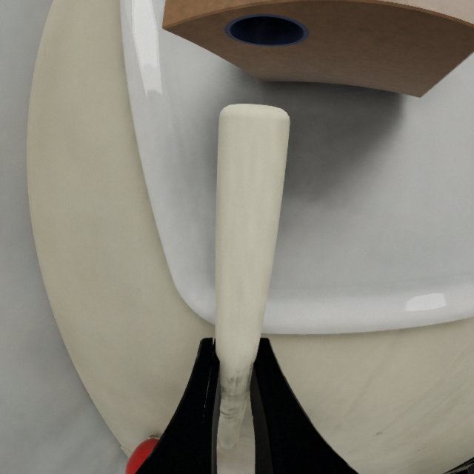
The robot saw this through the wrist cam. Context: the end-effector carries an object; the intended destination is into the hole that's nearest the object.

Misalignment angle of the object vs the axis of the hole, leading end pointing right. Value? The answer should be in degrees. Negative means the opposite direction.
1
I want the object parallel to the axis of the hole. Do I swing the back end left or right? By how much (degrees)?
1 deg right
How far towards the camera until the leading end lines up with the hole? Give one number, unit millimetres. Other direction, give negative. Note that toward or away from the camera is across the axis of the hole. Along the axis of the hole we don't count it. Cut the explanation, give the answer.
-3
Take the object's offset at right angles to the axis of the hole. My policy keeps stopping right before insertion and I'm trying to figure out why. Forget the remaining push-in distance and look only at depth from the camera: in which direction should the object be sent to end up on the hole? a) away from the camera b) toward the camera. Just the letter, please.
a
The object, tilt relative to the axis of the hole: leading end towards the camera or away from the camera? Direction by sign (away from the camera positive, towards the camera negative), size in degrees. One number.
-4
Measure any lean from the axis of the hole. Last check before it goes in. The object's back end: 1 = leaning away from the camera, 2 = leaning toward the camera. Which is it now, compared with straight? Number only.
1
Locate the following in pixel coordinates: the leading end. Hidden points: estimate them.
(255, 105)
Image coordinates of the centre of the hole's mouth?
(266, 32)
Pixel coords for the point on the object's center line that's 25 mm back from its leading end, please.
(247, 219)
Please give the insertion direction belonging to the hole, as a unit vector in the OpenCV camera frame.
[0.05, -0.92, -0.38]
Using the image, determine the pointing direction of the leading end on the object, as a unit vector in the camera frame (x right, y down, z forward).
[0.05, -0.89, -0.45]
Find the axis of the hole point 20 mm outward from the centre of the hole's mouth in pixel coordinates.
(263, 114)
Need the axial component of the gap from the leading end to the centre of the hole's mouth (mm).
19
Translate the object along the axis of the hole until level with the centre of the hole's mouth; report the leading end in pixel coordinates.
(259, 26)
